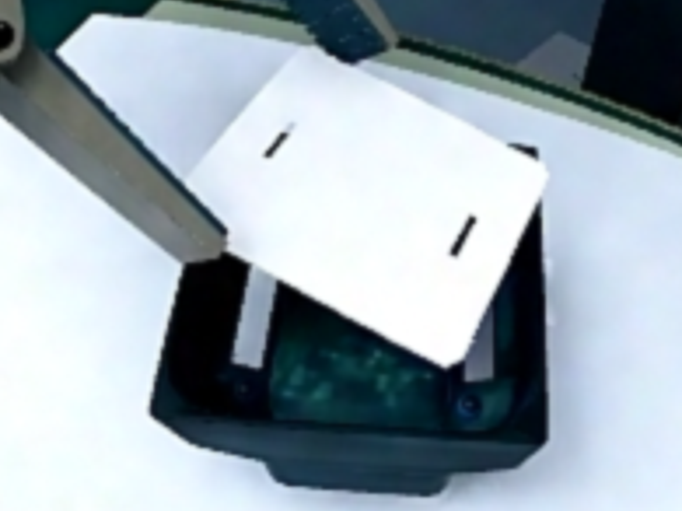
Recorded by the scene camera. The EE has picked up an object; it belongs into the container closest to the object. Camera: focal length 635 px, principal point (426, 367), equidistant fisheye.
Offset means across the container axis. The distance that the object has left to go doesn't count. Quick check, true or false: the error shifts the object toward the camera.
False

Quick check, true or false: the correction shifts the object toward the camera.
True

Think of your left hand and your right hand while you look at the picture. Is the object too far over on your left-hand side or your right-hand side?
It's too far over on the right-hand side.

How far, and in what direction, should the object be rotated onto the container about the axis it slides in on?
22 degrees counterclockwise

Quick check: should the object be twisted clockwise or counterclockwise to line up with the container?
counterclockwise

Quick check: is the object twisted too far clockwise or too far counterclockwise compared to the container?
clockwise

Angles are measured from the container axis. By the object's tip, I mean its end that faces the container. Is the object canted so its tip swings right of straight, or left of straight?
Left

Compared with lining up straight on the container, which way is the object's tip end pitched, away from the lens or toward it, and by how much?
Away from the lens, 7°

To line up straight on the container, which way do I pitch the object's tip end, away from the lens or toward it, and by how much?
Toward the lens, 7°

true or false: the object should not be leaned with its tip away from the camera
true
